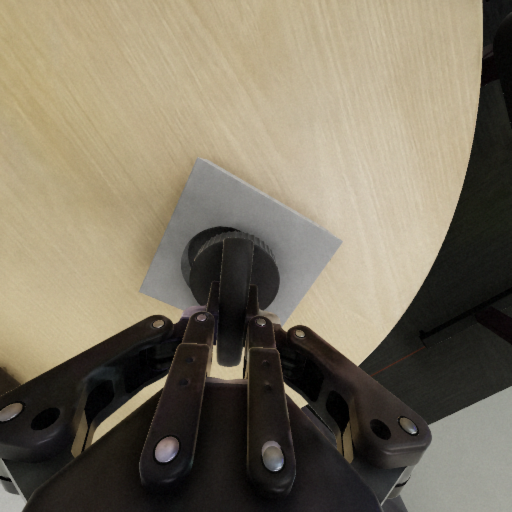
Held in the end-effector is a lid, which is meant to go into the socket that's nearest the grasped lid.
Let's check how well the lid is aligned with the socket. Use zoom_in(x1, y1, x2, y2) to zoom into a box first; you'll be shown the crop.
zoom_in(170, 170, 340, 340)
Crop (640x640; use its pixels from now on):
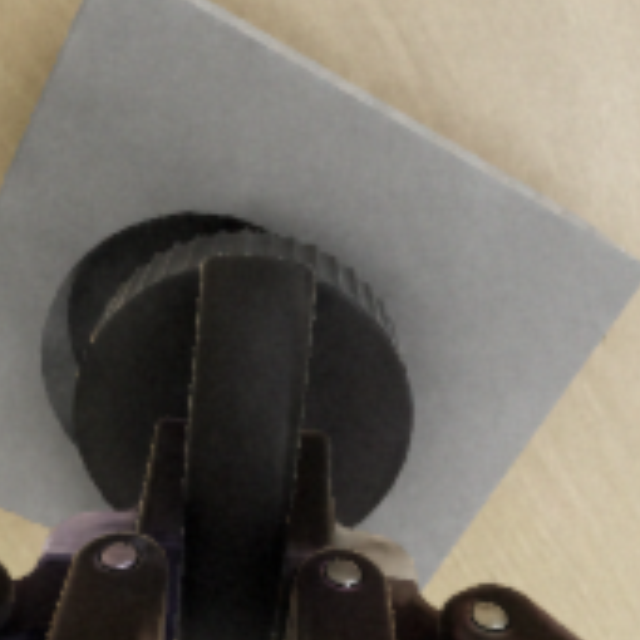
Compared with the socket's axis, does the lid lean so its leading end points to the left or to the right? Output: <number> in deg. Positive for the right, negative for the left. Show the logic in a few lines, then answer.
Leading end at (248, 379)
50 mm back along its center line: (238, 512)
If it were straight, that would be at (236, 504)
The difference has a component of 3.3 px to the right
At about 6.02 px/mm, that's 3.3 / 6.02 = 0.5 mm
Its back end leans asin(0.5 / 50) = 1° that way, so its leading end points to the left
Final answer: -1
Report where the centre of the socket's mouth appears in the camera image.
(201, 367)
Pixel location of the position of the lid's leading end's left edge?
(90, 356)
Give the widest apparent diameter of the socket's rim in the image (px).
318
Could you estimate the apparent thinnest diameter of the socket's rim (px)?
289
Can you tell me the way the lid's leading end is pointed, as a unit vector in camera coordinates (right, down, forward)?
[-0.05, -0.39, 0.92]
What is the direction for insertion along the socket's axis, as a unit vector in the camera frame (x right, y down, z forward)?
[-0.04, -0.35, 0.93]
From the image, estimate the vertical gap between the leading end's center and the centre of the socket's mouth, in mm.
5.0
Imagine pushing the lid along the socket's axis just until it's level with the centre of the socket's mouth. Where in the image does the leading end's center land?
(249, 370)
